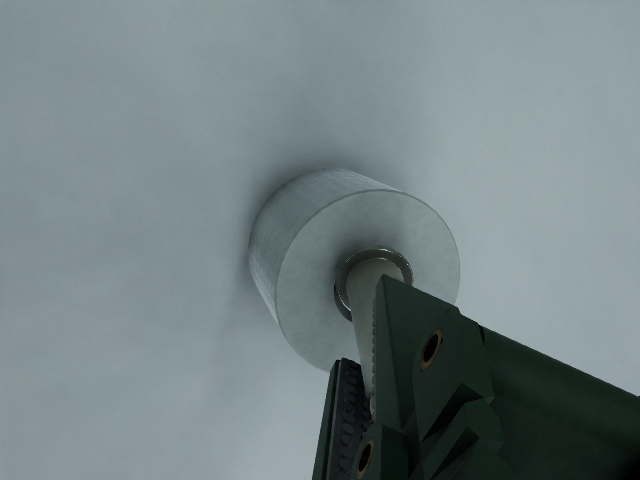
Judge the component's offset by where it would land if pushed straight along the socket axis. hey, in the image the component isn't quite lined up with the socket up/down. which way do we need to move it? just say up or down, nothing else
down

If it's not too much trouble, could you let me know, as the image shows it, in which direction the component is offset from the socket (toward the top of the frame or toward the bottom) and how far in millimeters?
Toward the top of the frame, 5 mm

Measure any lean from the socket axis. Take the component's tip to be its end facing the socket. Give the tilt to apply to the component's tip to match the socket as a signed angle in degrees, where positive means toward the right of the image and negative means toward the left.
-14°

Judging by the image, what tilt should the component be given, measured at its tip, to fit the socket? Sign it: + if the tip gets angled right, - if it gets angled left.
-14°

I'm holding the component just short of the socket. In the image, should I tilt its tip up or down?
Down

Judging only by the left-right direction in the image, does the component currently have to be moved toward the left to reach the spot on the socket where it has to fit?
No

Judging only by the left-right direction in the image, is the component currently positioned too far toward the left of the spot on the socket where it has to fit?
Yes
